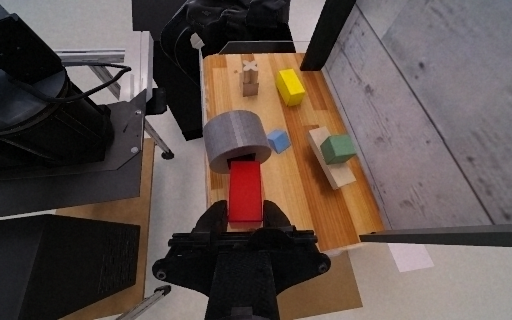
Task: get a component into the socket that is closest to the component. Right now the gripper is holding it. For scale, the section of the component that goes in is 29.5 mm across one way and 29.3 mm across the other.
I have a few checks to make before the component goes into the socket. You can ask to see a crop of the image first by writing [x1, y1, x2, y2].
[200, 130, 310, 240]
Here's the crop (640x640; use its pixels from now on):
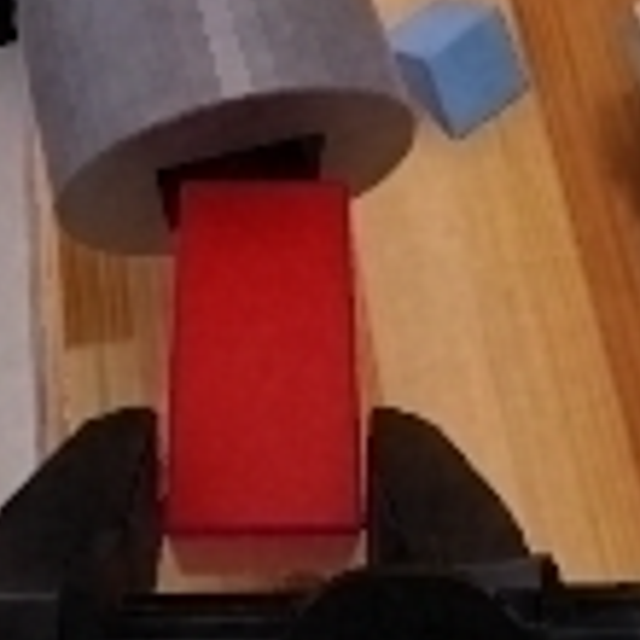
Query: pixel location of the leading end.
[265, 220]
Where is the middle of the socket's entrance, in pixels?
[242, 183]
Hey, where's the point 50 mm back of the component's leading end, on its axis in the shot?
[264, 491]
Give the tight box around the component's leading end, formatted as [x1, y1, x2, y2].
[179, 179, 349, 256]
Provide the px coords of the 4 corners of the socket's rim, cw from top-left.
[154, 170], [325, 130], [316, 195], [168, 231]
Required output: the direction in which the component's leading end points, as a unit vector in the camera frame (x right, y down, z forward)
[-0.03, -0.85, 0.53]
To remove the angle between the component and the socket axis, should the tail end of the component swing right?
Yes
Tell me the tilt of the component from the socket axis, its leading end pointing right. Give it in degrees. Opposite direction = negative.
14
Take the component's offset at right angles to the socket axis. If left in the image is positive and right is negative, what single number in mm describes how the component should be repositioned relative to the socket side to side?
+2 mm
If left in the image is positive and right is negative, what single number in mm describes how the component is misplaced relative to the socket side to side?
-2 mm
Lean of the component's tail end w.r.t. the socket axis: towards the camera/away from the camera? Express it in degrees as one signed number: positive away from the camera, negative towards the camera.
-10
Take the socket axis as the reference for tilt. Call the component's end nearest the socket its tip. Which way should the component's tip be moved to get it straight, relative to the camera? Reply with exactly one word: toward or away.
toward
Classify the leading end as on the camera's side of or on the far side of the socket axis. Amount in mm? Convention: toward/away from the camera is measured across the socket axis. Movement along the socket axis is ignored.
Unclear from this view: somewhere between 1 mm to the far side and 13 mm to the far side. I'd look again from closer, or from another side.
